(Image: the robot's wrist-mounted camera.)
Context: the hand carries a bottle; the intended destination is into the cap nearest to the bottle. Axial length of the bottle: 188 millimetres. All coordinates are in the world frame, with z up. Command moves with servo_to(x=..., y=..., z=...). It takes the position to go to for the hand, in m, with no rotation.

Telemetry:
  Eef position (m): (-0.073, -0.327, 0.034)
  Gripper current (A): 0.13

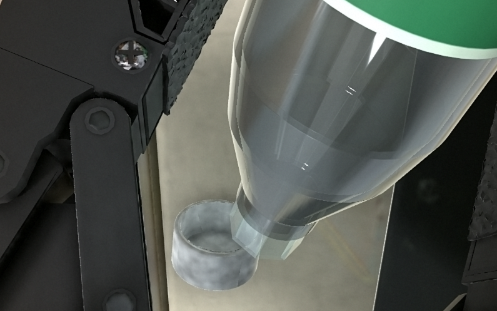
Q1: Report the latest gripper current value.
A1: 0.13 A
